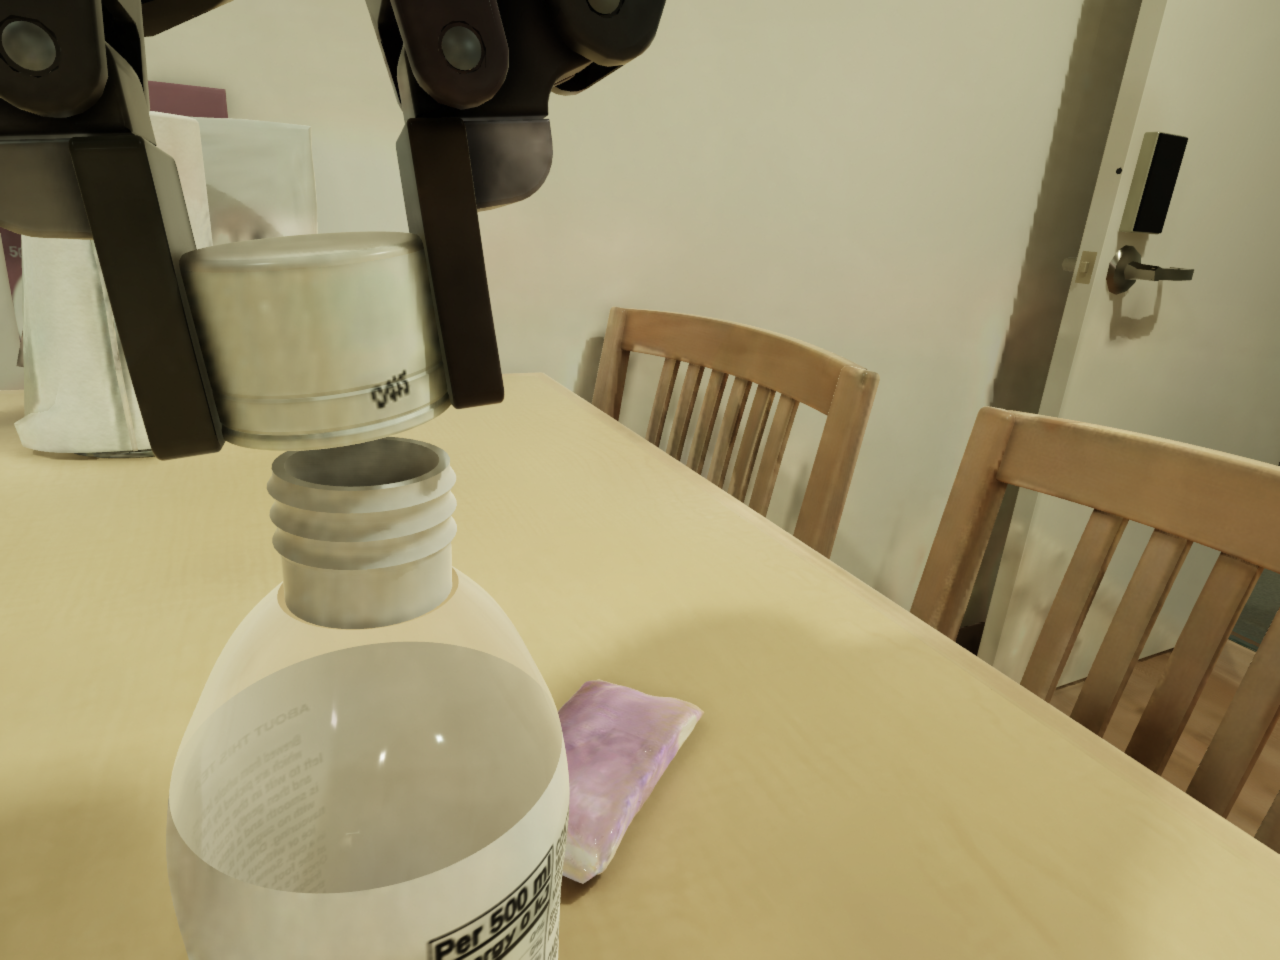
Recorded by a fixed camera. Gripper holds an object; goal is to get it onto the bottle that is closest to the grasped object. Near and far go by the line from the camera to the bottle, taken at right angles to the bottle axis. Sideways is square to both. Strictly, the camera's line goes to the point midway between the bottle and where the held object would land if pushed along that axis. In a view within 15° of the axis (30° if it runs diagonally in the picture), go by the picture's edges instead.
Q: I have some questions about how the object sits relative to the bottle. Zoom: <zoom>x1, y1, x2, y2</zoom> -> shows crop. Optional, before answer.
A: <zoom>230, 190, 680, 640</zoom>
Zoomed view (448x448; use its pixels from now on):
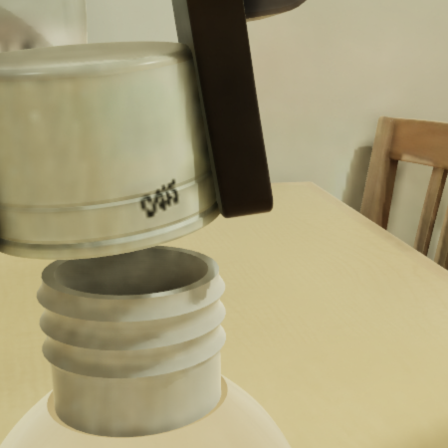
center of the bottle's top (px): [133, 269]
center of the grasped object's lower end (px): [110, 219]
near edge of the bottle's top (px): [136, 299]
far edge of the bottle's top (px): [130, 244]
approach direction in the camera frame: [-0.07, 0.94, 0.34]
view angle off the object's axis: 73°
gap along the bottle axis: 8 mm
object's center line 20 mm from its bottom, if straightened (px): [101, 78]
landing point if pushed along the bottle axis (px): [114, 270]
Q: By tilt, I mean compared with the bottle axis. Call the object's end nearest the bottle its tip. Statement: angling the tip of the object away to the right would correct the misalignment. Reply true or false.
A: false
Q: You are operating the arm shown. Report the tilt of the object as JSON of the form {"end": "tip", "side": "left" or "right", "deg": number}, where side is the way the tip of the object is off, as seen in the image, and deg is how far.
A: {"end": "tip", "side": "right", "deg": 7}
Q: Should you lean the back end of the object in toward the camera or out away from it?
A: away
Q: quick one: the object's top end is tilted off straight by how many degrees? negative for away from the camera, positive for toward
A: +2°
